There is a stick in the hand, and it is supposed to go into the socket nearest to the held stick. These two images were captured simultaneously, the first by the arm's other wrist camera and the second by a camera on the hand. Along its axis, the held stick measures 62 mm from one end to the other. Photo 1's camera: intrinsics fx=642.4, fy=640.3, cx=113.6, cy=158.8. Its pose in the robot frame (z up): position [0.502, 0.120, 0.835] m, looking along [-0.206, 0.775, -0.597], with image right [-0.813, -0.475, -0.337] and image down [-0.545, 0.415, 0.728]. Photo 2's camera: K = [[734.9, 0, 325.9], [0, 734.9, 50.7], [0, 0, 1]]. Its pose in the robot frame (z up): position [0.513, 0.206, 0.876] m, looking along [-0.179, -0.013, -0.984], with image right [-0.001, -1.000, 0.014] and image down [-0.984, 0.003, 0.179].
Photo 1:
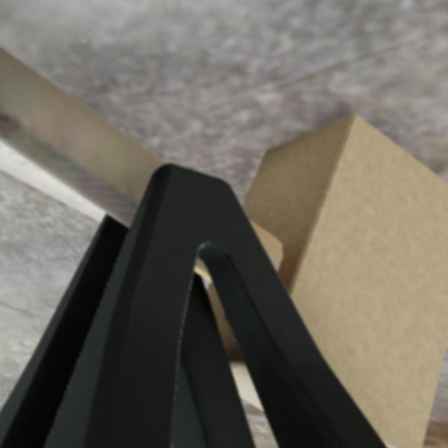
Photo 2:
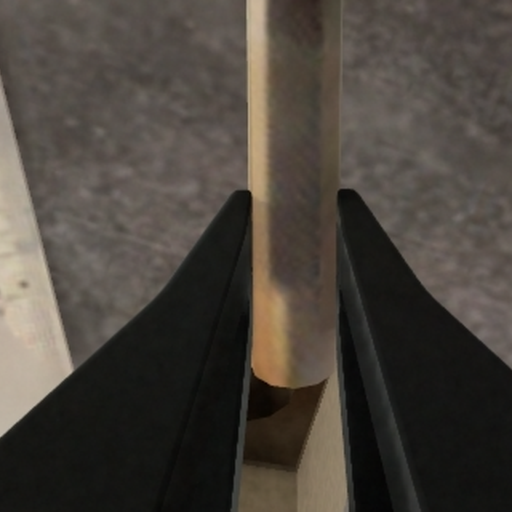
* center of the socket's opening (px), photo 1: (250, 291)
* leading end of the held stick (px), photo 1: (257, 269)
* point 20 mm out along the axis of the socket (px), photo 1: (171, 239)
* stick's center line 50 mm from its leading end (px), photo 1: (36, 120)
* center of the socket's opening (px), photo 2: (243, 388)
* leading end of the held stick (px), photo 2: (294, 361)
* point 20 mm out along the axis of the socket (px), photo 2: (241, 273)
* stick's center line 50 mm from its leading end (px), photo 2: (293, 53)
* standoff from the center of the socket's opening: 5 mm
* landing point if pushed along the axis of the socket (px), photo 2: (294, 389)
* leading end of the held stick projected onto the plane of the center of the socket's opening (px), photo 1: (277, 282)
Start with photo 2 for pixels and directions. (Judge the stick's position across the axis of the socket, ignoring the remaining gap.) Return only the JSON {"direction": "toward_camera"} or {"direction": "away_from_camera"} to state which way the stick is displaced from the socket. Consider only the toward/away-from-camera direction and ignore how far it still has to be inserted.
{"direction": "toward_camera"}
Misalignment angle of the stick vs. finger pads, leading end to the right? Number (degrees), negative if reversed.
0
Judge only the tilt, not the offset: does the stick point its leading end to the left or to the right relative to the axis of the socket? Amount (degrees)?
0°
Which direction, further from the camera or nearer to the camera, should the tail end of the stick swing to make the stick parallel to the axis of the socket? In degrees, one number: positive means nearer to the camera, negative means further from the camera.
0
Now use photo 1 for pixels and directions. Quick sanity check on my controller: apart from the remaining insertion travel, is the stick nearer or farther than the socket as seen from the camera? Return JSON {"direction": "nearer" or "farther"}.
{"direction": "nearer"}
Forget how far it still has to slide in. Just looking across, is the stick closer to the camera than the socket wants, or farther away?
closer
